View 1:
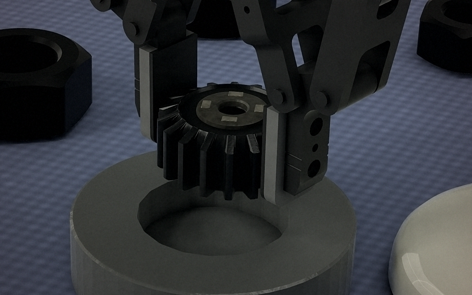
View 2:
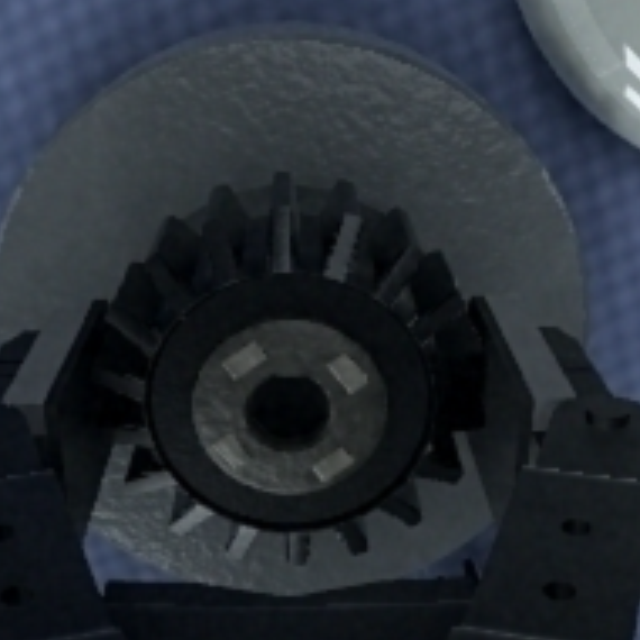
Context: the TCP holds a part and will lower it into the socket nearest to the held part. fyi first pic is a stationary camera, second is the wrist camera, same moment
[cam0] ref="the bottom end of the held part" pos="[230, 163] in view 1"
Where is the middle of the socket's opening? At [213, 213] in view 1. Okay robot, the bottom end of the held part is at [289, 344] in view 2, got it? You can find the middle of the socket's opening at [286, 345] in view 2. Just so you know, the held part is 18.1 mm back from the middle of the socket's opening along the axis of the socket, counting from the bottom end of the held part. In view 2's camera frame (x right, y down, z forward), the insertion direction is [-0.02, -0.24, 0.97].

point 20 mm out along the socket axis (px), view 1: [215, 164]
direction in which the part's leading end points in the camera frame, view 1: [-0.03, 0.87, 0.50]
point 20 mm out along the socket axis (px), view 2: [285, 395]
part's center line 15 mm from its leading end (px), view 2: [289, 387]
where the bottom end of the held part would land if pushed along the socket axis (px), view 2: [290, 303]
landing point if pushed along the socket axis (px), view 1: [229, 207]
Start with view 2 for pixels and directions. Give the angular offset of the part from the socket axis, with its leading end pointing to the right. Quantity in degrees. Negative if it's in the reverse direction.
0
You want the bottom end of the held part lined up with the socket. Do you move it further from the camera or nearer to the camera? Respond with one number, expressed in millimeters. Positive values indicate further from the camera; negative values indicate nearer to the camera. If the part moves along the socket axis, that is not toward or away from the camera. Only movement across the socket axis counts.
+7.3
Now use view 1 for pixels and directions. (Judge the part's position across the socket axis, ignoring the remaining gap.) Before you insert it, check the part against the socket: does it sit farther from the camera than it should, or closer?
Farther
